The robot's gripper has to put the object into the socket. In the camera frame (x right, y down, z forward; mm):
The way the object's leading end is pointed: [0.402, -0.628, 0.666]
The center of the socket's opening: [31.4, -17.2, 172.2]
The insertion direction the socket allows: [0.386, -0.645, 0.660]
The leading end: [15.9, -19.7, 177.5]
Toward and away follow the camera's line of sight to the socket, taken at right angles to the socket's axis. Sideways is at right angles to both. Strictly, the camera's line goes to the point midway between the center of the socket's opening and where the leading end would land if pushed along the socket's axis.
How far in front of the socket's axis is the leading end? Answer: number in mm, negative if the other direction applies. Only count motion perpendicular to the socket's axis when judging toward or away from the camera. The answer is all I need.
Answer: -6.3
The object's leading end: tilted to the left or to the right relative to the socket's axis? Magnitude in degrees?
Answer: right, 1°
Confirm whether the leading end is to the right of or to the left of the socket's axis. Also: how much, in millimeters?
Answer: left, 15.2 mm
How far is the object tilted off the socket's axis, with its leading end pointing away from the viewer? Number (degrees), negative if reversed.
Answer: 1
